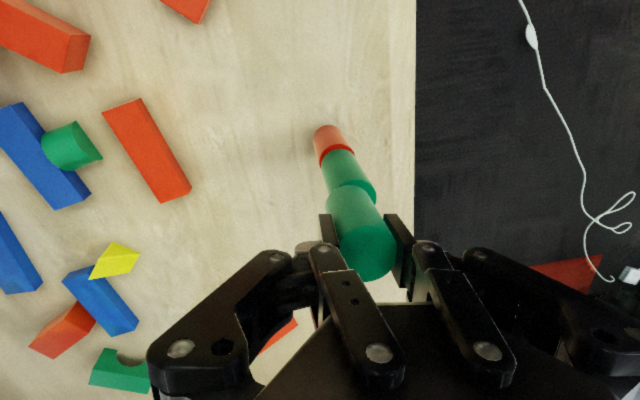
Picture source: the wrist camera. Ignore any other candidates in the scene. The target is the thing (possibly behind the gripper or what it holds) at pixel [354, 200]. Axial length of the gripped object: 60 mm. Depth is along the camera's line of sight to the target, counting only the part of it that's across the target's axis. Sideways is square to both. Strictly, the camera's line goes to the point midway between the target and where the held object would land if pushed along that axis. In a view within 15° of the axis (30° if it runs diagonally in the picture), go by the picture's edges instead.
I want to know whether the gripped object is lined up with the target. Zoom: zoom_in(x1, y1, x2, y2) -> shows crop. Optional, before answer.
zoom_in(250, 170, 410, 330)
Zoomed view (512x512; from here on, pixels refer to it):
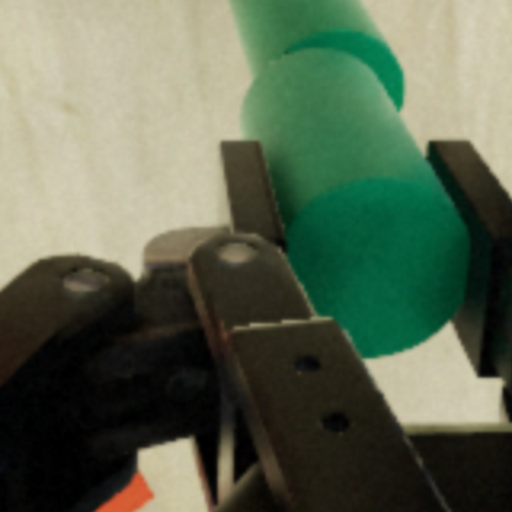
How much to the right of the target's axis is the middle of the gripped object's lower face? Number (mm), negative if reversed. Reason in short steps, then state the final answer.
Leading end at (313, 118), target at (333, 98)
Gap along the axis ≈ 3.9 mm
Pushed straight on, it lands at (310, 109)
Its miss has a component of 25.8 px to the left
Scale that way ≈ 5.04 px/mm
Offset = 25.8 / 5.04 = 5.1 mm
Final answer: -5.1
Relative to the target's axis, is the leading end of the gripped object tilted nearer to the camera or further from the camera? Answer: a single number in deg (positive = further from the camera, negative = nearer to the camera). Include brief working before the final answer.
If it were straight, the gripped object would be seen about 31° from end-on
It's seen about 23° from end-on
Its tail end leans 31 - 23 = 8° nearer to the camera, so its leading end points further from the camera
Final answer: 8
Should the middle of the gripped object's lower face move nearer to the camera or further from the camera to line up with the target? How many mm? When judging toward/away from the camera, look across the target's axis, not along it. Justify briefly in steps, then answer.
Leading end at (313, 118), target at (333, 98)
Gap along the axis ≈ 3.9 mm
Pushed straight on, it lands at (310, 109)
Its miss has a component of 1.2 px further from the camera
Scale that way ≈ 4.35 px/mm
Offset = 1.2 / 4.35 = 0.3 mm
Final answer: nearer, 0.3 mm
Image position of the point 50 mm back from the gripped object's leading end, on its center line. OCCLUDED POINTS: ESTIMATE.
(360, 241)
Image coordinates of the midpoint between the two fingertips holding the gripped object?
(340, 193)
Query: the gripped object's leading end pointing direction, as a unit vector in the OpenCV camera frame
[-0.06, -0.35, 0.93]
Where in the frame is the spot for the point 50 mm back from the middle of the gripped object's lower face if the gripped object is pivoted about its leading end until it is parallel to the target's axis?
(374, 273)
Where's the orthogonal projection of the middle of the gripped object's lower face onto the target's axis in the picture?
(337, 107)
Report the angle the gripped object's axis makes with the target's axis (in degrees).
7°
